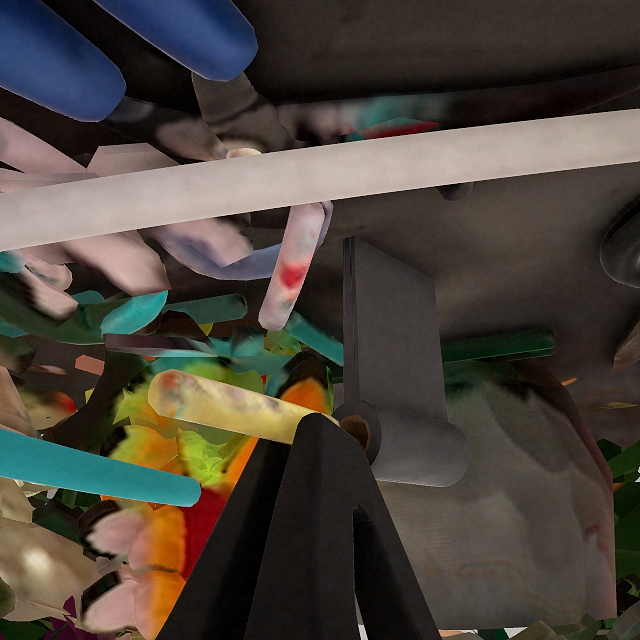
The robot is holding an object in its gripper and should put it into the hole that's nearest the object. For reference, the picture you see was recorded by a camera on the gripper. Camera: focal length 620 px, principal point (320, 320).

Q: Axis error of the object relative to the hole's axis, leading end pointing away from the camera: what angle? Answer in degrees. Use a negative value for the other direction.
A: -1

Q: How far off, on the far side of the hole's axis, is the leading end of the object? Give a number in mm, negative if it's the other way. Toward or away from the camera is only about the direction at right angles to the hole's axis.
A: -2

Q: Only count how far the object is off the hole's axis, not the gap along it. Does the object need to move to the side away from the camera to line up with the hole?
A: Yes

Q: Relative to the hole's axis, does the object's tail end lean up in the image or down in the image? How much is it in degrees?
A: Up, 3 deg

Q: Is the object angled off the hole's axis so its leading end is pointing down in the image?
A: Yes

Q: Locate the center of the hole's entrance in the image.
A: (351, 437)

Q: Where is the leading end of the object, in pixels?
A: (333, 436)

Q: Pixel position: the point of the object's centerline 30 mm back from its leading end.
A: (192, 398)

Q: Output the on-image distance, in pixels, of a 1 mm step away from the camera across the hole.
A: 4.2

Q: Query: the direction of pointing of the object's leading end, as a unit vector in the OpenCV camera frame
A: [0.67, 0.30, 0.67]

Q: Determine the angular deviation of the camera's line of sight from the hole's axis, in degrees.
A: 40 deg

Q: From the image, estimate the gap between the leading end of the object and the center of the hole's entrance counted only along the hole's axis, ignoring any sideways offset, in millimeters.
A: 7 mm

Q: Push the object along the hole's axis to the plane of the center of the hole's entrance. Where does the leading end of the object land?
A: (359, 440)
